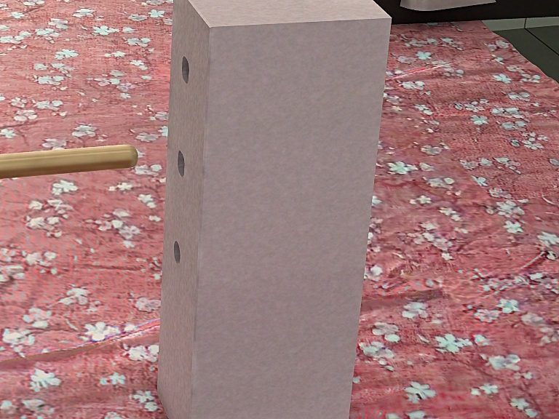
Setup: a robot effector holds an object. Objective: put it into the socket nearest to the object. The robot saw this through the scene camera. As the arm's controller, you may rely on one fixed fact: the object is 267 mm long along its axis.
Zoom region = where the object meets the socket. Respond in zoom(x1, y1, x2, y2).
zoom(0, 60, 210, 270)
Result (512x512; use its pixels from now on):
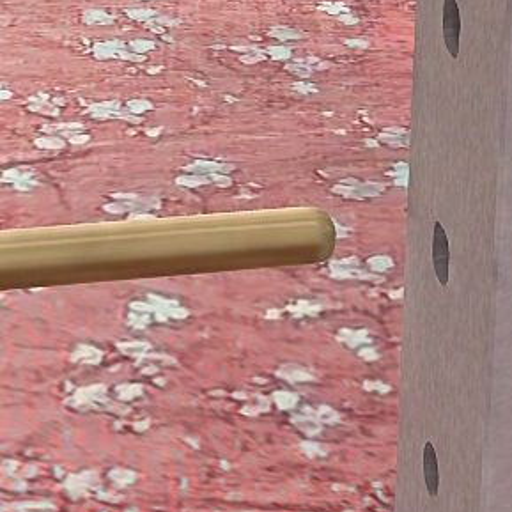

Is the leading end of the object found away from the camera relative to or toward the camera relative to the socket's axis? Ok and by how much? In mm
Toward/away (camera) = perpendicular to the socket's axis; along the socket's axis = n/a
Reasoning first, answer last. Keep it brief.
Leading end at (333, 233), socket at (440, 254)
Gap along the axis ≈ 14.5 mm
Pushed straight in, it lands at (442, 225)
Its miss has a component of 4.0 px toward the camera
Scale that way ≈ 1.96 px/mm
Offset = 4.0 / 1.96 = 2.0 mm
Answer: 2.0 mm toward

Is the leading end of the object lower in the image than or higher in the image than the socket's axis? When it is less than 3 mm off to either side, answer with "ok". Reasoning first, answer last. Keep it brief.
Leading end at (333, 233), socket at (440, 254)
Gap along the axis ≈ 14.5 mm
Pushed straight in, it lands at (442, 225)
Its miss has a component of 28.7 px up in the image
Scale that way ≈ 7.69 px/mm
Offset = 28.7 / 7.69 = 3.7 mm
Answer: higher

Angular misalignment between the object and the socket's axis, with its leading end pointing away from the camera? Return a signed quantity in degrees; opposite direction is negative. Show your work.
If it were straight, the object would be seen about 77° from end-on
It's seen about 76° from end-on
Its back end leans 77 - 76 = 1° toward the camera, so its leading end points away from the camera
Answer: +1

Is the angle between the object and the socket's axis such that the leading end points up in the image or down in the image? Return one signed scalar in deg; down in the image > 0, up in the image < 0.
0
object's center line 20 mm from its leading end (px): (180, 245)
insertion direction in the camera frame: [0.95, -0.08, 0.31]
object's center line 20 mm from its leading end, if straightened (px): (180, 245)
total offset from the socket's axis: 4.3 mm
